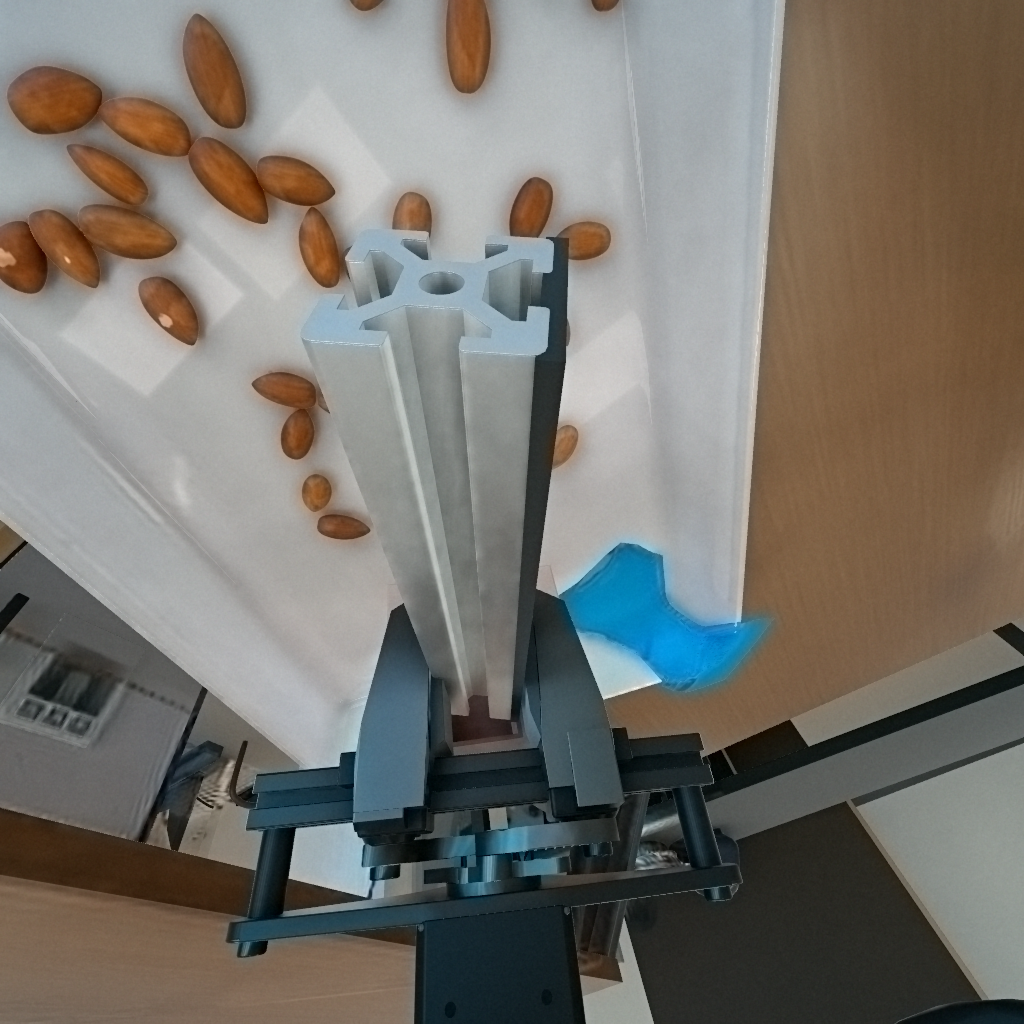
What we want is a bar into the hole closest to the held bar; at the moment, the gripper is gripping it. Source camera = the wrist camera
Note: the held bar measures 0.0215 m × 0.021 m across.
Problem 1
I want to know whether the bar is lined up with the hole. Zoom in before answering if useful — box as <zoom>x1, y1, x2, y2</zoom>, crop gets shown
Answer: <zoom>300, 490, 620, 810</zoom>
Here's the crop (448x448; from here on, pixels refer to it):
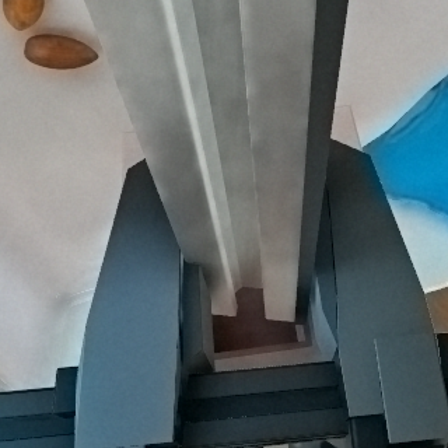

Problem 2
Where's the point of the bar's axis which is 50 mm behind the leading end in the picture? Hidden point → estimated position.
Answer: (251, 172)

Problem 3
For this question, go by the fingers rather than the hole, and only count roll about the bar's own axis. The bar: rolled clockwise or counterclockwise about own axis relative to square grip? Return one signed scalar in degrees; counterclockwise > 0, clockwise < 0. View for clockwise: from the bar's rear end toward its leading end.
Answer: -10

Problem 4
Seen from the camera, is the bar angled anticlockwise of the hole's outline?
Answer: No

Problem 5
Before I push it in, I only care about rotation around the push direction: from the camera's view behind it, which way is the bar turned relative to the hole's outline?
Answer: Clockwise

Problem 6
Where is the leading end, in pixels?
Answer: (259, 268)

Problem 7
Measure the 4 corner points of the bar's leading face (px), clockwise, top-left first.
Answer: (218, 217), (313, 225), (306, 325), (202, 315)

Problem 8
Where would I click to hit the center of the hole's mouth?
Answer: (243, 294)

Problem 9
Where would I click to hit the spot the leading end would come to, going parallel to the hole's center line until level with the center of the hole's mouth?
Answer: (260, 293)

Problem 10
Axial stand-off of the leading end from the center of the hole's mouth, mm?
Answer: 15.0 mm

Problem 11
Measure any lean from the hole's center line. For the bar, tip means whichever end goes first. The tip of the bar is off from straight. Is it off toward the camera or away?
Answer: away

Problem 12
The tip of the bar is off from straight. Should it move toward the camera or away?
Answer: toward
